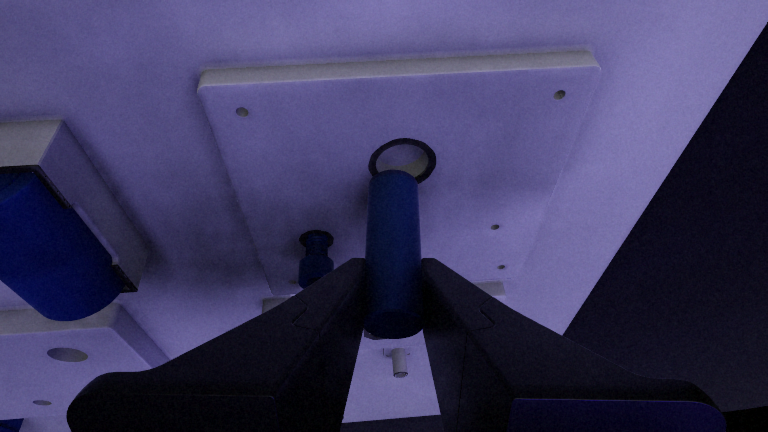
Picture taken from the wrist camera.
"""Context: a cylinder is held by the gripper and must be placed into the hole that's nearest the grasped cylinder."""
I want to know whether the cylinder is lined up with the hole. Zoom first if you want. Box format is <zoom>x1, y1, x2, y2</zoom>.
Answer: <zoom>290, 90, 530, 330</zoom>
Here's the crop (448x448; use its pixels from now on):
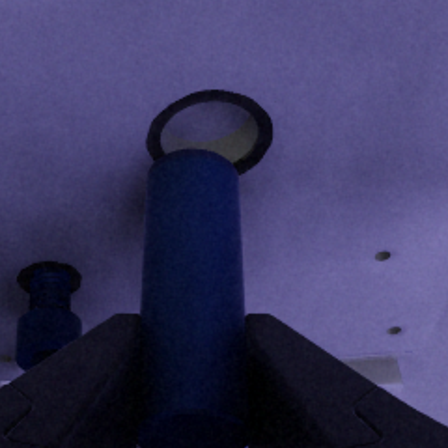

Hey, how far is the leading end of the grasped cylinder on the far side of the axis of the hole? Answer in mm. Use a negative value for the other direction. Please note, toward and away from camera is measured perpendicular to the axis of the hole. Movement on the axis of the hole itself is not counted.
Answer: +4.7

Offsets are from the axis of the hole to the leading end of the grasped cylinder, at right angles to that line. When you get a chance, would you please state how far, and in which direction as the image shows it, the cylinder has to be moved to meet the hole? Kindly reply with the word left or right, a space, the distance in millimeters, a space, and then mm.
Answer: right 3.9 mm

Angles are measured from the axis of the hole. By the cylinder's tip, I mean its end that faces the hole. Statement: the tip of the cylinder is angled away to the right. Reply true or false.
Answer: true

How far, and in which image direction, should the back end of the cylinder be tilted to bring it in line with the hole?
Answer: 5.4° to the right

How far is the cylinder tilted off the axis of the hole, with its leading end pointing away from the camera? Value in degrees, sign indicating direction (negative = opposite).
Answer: +1.5

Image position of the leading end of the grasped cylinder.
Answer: [192, 179]

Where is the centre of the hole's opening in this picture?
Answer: [209, 138]

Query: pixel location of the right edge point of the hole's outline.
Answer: [259, 131]

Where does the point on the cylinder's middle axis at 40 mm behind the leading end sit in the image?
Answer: [192, 380]

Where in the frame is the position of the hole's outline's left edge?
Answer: [160, 145]

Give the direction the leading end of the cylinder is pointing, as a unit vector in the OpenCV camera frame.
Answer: [0.02, -0.76, 0.65]

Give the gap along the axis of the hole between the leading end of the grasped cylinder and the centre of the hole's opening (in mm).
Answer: 4.7 mm

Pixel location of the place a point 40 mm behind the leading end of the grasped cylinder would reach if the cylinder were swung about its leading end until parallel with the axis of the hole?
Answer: [218, 381]

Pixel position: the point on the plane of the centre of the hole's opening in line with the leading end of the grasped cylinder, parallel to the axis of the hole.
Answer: [190, 160]
